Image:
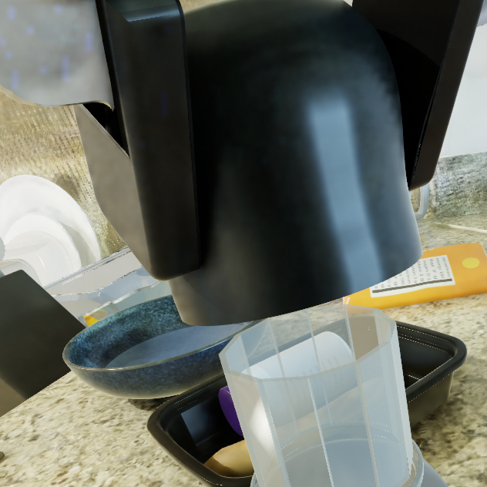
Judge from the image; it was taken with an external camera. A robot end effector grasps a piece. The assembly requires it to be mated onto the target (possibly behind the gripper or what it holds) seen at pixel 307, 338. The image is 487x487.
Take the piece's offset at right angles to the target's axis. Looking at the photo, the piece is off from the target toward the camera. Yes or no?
Yes
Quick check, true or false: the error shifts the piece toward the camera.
True
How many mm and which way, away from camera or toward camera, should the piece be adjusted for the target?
13.9 mm away from the camera.
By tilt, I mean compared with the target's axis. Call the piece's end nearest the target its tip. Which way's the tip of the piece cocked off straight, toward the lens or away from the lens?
Toward
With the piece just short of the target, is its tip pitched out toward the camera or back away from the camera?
Out toward the camera
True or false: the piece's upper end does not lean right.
true
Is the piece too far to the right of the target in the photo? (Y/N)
Y
